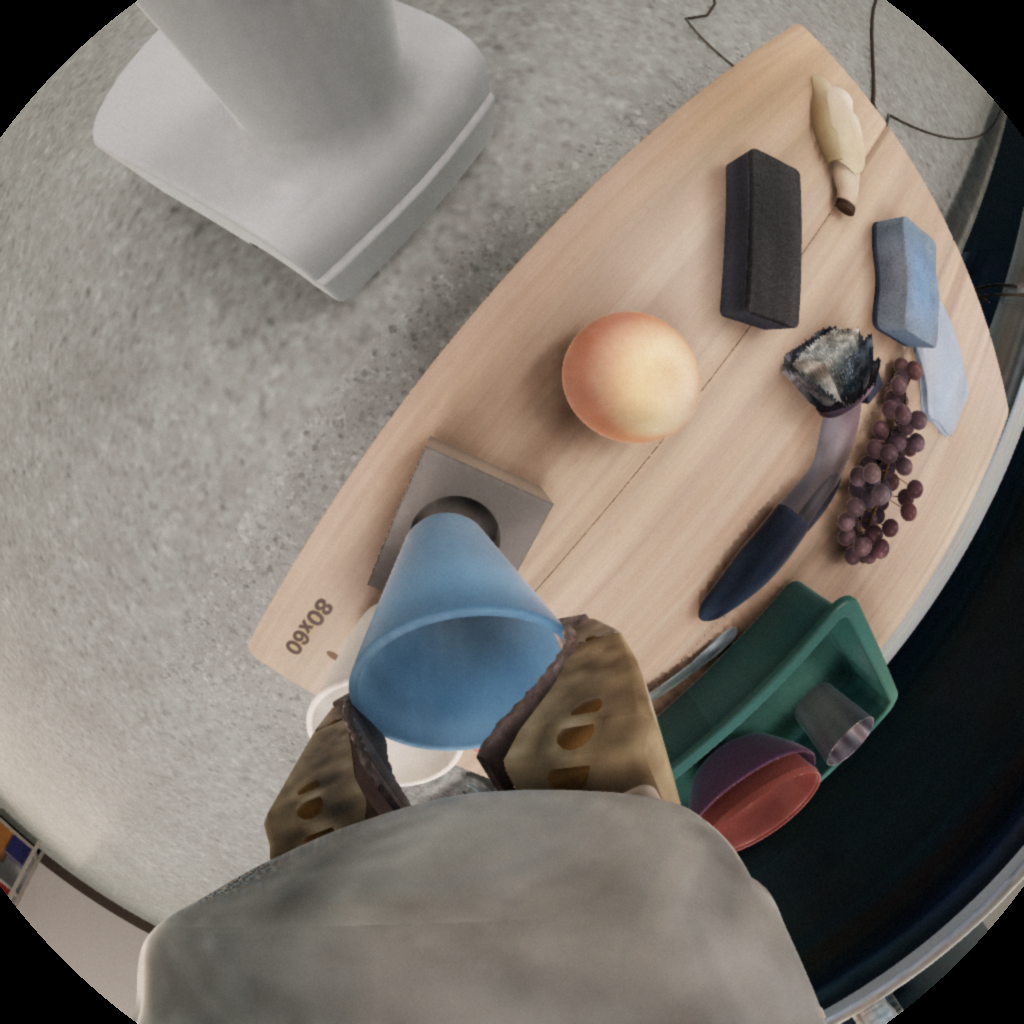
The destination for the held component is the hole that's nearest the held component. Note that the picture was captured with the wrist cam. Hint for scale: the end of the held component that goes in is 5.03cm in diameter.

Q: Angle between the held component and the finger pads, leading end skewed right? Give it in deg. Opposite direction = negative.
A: 0
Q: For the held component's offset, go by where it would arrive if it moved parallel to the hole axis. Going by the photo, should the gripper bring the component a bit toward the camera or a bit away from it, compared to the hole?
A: A bit away from the camera, 4 mm.
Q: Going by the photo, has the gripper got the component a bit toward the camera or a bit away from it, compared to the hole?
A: A bit toward the camera, 4 mm.
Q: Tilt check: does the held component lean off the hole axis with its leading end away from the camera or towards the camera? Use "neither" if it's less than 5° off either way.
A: Towards
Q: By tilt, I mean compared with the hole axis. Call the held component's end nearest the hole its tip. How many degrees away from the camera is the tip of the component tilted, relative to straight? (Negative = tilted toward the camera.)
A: -13°
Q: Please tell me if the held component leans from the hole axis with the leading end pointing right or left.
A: Left
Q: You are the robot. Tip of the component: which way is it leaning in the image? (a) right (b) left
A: b
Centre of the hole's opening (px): (454, 540)
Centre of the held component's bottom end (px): (445, 546)
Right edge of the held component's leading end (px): (485, 544)
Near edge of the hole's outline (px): (455, 495)
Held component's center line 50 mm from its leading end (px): (455, 614)
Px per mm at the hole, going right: 1.8
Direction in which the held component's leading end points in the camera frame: [-0.21, -0.51, 0.84]
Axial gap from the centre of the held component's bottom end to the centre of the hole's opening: 18 mm
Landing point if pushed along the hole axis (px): (445, 533)
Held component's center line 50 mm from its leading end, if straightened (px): (443, 592)
